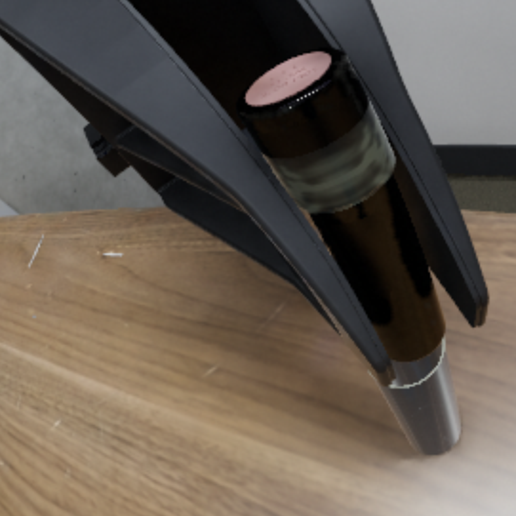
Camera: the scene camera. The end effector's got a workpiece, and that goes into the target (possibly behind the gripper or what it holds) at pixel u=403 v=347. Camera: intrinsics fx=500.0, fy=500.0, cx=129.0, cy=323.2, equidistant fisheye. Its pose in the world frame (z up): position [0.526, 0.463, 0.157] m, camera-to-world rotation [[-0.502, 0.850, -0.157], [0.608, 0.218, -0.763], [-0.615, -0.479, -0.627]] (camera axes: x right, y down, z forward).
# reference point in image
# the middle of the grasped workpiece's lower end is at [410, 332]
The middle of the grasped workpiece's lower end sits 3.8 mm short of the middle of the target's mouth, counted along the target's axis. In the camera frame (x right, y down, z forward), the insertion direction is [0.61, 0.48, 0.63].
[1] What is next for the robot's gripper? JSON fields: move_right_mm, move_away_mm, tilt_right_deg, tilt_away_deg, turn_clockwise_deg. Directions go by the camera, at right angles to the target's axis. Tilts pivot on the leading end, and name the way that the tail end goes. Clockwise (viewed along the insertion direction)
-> {"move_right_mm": -2.8, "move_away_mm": -0.6, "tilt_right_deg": 0, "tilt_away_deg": -10, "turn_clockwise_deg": 0}
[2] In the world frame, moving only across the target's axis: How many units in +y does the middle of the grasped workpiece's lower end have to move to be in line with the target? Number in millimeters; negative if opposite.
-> -1.7
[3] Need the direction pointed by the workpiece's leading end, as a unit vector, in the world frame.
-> [0.13, 0.11, -0.99]
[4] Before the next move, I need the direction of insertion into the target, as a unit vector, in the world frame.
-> [0.00, 0.00, -1.00]
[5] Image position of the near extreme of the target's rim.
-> [416, 382]
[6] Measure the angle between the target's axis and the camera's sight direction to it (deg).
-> 29°
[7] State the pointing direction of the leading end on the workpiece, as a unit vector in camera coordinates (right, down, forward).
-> [0.61, 0.61, 0.51]
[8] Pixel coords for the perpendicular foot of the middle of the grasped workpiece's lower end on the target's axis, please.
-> [400, 339]
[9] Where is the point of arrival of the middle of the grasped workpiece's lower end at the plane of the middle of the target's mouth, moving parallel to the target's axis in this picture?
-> [413, 340]
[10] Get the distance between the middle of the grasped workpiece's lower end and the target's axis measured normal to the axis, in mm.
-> 2.8 mm
